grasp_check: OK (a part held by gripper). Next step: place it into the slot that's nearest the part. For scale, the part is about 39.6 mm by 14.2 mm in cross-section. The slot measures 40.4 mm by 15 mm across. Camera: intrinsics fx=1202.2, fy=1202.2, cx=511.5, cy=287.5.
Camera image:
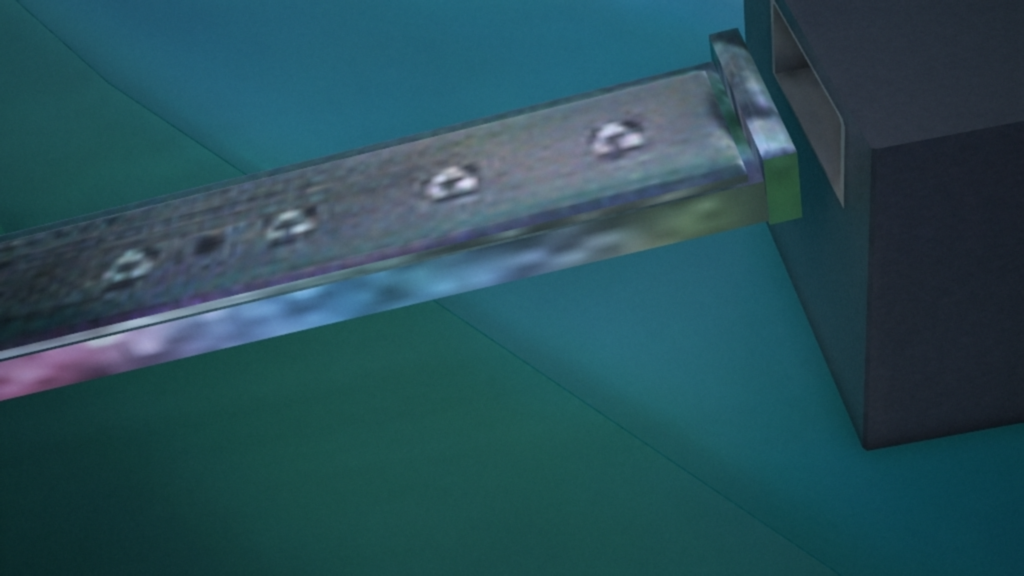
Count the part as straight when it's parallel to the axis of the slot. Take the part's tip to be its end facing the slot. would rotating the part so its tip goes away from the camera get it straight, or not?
yes
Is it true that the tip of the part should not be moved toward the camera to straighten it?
Yes
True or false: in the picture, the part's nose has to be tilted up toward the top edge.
False
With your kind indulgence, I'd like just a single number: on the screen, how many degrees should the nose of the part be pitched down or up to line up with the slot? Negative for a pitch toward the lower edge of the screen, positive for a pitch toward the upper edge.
-3°
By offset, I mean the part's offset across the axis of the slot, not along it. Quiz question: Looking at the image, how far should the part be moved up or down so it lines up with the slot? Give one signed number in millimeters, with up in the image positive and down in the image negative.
+2 mm
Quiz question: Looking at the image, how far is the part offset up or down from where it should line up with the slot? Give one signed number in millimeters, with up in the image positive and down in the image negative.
-2 mm
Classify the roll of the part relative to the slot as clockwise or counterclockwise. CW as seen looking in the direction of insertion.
clockwise
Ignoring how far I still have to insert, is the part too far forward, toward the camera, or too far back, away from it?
It's too far back.
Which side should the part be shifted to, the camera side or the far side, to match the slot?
The camera side, 4 mm.
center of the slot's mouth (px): (804, 94)
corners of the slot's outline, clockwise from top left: (772, 1), (841, 120), (840, 198), (775, 74)
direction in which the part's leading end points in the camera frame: [0.97, -0.23, -0.08]
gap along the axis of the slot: 6 mm
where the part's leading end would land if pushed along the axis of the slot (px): (802, 109)
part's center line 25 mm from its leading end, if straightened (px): (625, 143)
